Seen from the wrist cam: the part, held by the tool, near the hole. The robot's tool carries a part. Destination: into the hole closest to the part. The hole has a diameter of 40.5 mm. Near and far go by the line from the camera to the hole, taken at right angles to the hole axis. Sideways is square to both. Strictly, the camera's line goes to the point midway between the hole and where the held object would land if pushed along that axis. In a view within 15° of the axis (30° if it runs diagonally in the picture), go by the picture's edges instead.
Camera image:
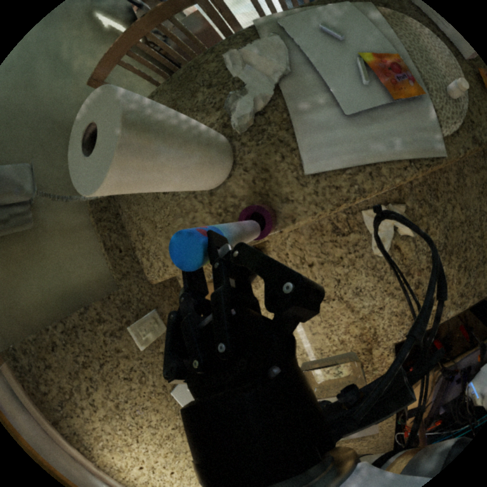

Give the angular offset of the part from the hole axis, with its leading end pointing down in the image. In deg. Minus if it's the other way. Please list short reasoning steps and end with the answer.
Leading end at (251, 229)
50 mm back along its center line: (243, 232)
If it were straight, that would be at (241, 234)
The difference has a component of 1.2 px up in the image
At about 0.65 px/mm, that's 1.2 / 0.65 = 1.8 mm
Its back end leans asin(1.8 / 50) = 2° that way, so its leading end points down in the image
Final answer: 2
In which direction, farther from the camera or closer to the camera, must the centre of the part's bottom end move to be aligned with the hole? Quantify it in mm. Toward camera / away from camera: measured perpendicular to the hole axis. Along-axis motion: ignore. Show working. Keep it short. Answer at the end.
Leading end at (251, 229), hole at (254, 222)
Gap along the axis ≈ 11.7 mm
Pushed straight in, it lands at (253, 228)
Its miss has a component of 3.9 px farther from the camera
Scale that way ≈ 0.52 px/mm
Offset = 3.9 / 0.52 = 7.5 mm
Final answer: 7.5 mm closer
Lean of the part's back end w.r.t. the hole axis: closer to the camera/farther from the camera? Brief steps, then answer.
Leading end at (251, 229)
50 mm back along its center line: (243, 232)
If it were straight, that would be at (241, 234)
The difference has a component of 2.5 px closer to the camera
At about 0.6 px/mm, that's 2.5 / 0.6 = 4.2 mm
Its back end leans asin(4.2 / 50) = 5° that way, so its leading end points farther from the camera
Final answer: Closer
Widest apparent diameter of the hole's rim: 22 px
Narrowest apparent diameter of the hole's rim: 21 px
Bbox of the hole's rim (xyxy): [244, 211, 265, 233]
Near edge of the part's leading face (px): (259, 225)
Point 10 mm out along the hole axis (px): (253, 223)
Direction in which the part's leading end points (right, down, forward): [0.28, -0.15, 0.95]
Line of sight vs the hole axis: 18 degrees
